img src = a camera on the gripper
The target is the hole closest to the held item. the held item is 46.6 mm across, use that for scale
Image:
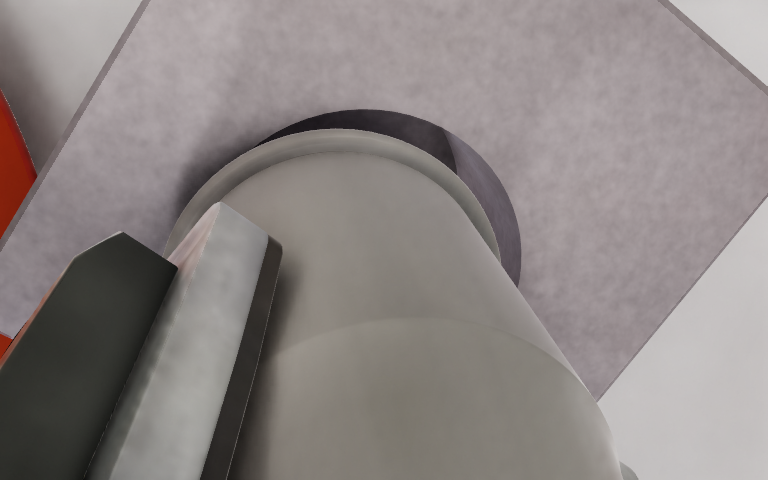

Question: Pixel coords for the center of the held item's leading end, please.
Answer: (333, 292)
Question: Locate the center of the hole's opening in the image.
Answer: (360, 275)
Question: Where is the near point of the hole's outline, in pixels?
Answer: (315, 115)
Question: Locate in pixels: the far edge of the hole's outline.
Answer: (399, 411)
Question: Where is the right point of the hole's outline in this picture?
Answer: (519, 228)
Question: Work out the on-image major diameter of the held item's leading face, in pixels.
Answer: 336 px
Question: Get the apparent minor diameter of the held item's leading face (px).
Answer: 305 px
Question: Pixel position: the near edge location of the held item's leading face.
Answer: (285, 133)
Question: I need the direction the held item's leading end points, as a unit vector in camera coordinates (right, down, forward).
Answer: [-0.16, -0.34, 0.93]
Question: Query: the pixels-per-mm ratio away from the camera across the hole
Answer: 6.4
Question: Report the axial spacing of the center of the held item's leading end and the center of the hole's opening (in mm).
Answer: 3 mm
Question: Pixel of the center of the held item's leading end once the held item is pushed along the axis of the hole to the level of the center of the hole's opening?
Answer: (331, 282)
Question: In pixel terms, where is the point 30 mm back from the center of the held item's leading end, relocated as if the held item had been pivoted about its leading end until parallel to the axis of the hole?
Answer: (363, 411)
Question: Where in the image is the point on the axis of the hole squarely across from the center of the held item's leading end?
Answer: (364, 284)
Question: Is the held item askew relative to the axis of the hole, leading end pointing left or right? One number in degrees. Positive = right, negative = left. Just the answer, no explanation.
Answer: 0
